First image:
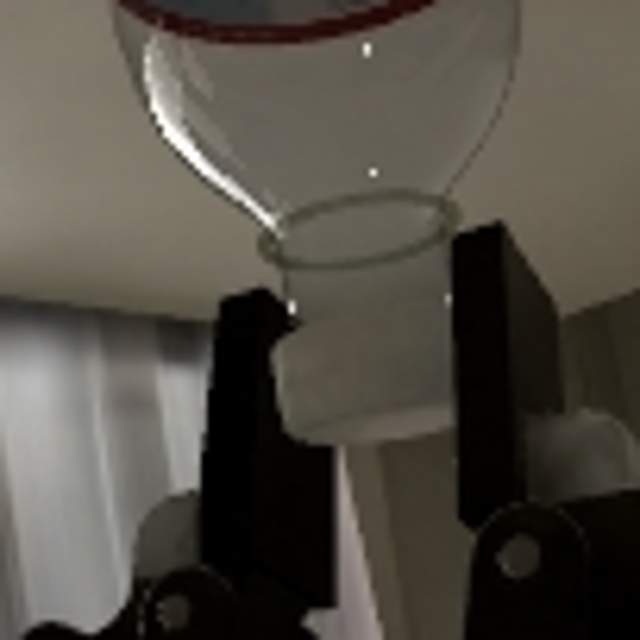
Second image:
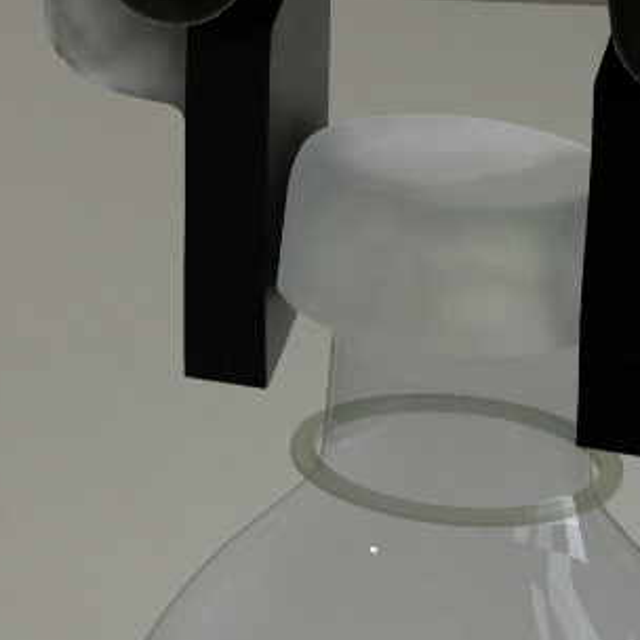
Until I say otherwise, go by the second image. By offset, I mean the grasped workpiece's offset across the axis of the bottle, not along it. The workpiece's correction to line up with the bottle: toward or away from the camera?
Away
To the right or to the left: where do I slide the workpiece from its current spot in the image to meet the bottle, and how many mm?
To the right, 2.1 mm
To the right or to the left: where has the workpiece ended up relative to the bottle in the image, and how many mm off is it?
To the left, 2.1 mm
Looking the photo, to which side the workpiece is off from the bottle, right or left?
Left
